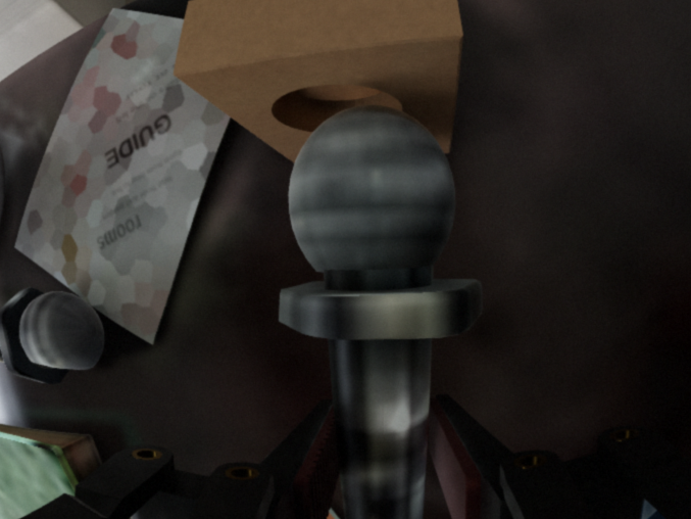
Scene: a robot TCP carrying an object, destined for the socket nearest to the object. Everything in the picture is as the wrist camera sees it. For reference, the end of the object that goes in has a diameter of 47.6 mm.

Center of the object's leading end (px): (369, 110)
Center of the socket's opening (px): (336, 112)
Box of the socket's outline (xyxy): [271, 84, 402, 133]
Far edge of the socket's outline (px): (339, 133)
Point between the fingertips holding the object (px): (385, 429)
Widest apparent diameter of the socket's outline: 131 px
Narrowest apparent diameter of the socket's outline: 49 px
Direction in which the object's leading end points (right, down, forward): [-0.03, -0.97, 0.23]
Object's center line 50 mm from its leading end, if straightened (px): (373, 257)
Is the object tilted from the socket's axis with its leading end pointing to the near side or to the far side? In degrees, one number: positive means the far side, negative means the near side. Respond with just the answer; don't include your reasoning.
-1
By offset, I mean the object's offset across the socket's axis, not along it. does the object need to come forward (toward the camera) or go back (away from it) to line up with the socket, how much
back, 15.3 mm
